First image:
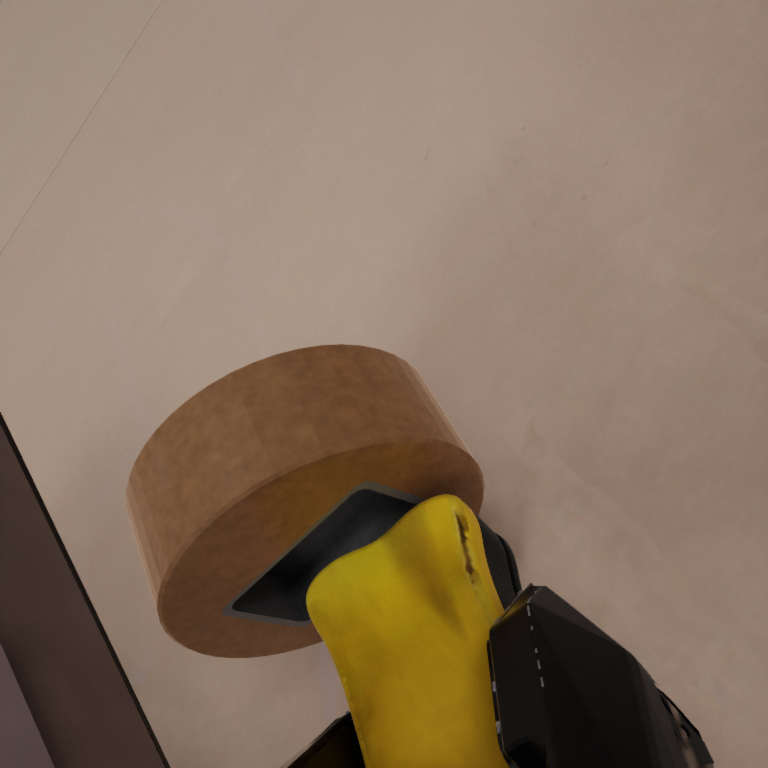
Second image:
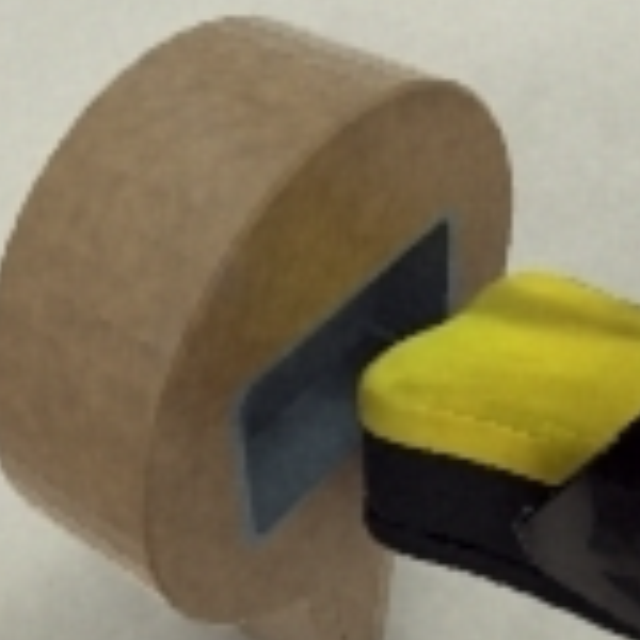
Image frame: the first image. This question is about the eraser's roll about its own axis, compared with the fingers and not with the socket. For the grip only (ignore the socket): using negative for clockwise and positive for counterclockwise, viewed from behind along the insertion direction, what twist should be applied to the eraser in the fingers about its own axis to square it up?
2.8°

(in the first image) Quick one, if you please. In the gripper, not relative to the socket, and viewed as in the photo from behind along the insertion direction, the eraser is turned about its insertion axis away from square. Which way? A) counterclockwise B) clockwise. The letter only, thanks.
B

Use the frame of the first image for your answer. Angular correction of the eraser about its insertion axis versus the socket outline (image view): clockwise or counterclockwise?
counterclockwise

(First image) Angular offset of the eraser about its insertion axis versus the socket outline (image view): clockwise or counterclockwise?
clockwise

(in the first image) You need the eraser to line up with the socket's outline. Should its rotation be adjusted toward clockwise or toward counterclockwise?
It should be adjusted toward counterclockwise.

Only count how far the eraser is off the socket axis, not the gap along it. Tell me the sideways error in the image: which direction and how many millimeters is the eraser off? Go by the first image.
Right, 12.6 mm

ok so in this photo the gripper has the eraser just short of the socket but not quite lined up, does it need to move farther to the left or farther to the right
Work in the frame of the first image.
farther to the left

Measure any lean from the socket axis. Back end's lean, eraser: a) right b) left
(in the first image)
b

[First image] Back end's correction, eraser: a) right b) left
a

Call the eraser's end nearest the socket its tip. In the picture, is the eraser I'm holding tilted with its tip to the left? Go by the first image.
No

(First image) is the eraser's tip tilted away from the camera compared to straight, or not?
yes
